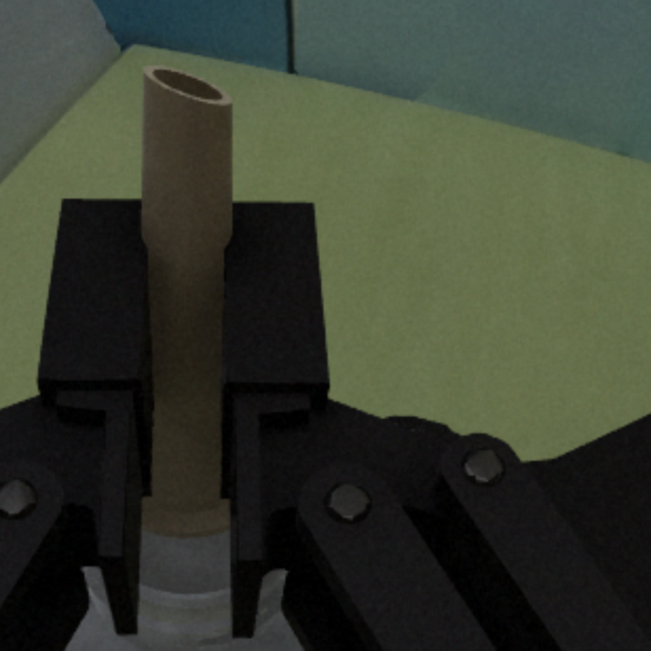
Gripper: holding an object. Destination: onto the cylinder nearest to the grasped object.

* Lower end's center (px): x=186, y=452
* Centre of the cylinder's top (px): x=189, y=507
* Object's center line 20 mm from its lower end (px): x=186, y=326
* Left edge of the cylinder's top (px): x=77, y=506
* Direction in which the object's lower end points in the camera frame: [-0.06, 0.63, 0.78]
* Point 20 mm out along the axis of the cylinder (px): x=190, y=375
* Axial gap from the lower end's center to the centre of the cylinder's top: 1 mm
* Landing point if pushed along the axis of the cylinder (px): x=186, y=459
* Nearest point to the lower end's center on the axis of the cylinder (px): x=189, y=500

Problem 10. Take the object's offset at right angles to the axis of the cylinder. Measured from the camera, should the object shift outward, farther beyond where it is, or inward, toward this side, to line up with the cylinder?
Inward

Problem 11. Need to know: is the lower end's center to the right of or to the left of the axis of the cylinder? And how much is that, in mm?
0 mm

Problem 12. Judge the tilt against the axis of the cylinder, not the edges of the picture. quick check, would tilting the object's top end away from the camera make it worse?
no

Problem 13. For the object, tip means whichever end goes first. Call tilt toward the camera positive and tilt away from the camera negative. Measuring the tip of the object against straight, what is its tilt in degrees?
-4°
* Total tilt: 4°
